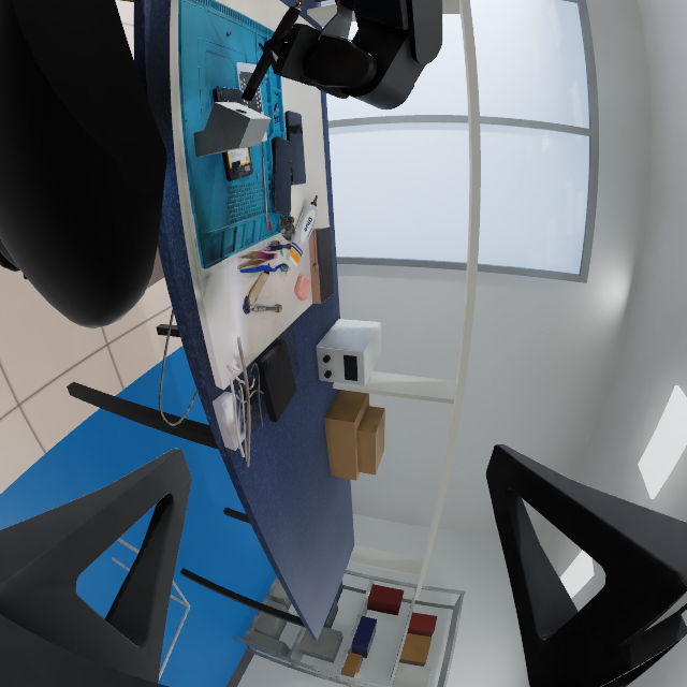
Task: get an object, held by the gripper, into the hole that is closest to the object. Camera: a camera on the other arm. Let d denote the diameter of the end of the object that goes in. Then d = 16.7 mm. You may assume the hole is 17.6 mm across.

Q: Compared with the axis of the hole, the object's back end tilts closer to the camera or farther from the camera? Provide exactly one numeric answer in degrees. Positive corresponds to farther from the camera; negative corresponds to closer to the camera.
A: -3
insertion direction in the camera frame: [-0.45, 0.64, 0.62]
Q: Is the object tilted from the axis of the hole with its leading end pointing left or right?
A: left
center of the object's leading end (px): (246, 99)
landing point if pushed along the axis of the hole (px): (241, 111)
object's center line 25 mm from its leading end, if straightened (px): (253, 83)
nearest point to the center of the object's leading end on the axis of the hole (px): (246, 99)
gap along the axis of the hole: 19.1 mm
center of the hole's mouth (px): (241, 111)
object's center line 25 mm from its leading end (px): (254, 83)
